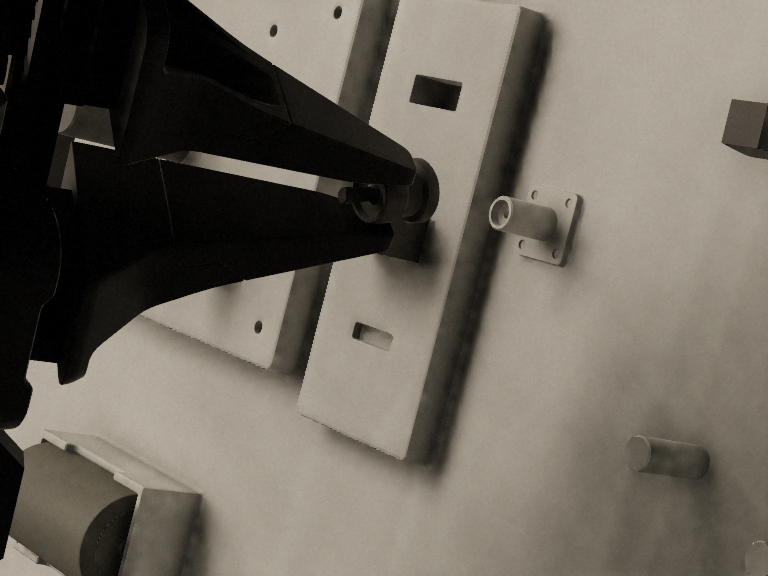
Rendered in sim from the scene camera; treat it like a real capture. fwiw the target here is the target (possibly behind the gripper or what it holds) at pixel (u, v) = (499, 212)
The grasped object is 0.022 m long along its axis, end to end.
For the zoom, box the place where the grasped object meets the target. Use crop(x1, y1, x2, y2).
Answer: crop(300, 0, 610, 310)
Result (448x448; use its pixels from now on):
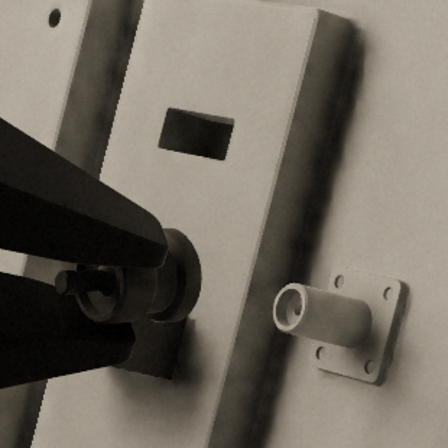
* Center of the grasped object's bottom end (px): [173, 274]
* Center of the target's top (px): [288, 307]
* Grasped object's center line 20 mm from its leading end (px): [72, 282]
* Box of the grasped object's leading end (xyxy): [143, 227, 203, 321]
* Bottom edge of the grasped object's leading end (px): [170, 321]
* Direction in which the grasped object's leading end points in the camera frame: [0.78, -0.09, 0.61]
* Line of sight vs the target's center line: 49 deg

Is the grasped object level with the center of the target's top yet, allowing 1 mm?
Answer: No
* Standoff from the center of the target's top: 25.6 mm
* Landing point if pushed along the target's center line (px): [292, 304]
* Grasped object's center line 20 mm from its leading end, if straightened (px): [74, 249]
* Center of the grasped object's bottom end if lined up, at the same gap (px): [170, 277]

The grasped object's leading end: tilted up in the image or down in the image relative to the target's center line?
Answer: Up

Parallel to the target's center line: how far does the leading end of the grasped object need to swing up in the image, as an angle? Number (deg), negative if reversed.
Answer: -14

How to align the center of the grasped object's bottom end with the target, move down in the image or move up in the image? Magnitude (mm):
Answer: Down, 0.5 mm
